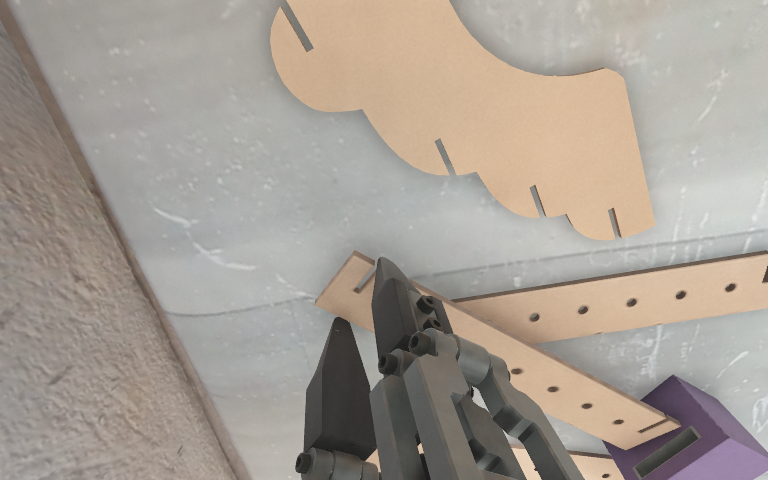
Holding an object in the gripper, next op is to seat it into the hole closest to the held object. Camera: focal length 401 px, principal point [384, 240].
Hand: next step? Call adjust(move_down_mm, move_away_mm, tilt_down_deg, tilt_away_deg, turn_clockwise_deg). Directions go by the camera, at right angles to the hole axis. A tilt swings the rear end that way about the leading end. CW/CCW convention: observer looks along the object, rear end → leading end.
adjust(5.1, -7.0, 0, 0, -11)
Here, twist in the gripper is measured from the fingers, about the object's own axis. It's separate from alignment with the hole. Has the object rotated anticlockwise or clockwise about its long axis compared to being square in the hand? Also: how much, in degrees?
Clockwise, 11°
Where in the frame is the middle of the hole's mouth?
[665, 453]
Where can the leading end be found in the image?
[651, 436]
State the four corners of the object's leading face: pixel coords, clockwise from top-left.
[623, 445], [678, 420], [681, 426], [625, 450]
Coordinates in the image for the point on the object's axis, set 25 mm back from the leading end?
[620, 420]
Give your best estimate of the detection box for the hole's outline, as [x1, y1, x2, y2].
[634, 427, 698, 478]
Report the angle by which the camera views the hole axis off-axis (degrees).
33°
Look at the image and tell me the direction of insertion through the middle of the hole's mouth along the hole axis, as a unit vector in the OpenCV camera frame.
[0.85, 0.45, 0.28]
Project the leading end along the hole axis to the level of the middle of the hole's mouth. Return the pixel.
[655, 438]
